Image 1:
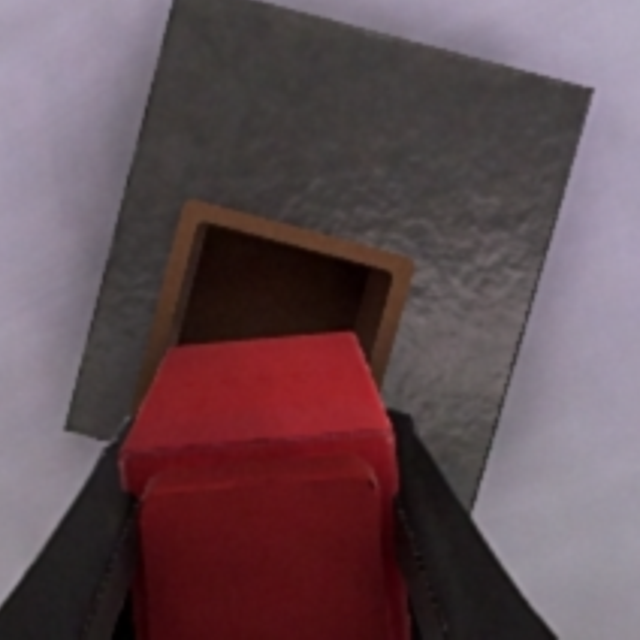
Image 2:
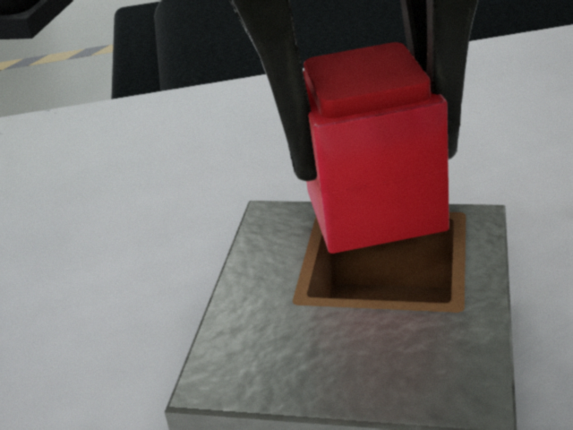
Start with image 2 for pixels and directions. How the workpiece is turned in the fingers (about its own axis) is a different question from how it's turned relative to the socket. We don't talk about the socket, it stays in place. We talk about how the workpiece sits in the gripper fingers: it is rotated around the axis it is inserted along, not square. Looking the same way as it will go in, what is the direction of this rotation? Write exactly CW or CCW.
CCW
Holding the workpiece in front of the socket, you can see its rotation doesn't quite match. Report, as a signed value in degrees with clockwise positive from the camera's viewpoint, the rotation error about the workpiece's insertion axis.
-19.8 degrees
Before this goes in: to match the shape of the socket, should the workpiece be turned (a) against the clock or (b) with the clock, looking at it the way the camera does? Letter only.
b
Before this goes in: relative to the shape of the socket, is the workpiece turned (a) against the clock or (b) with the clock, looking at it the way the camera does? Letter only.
a
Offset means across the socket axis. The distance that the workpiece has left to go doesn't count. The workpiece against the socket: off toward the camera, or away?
away
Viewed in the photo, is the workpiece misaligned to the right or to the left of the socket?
Left
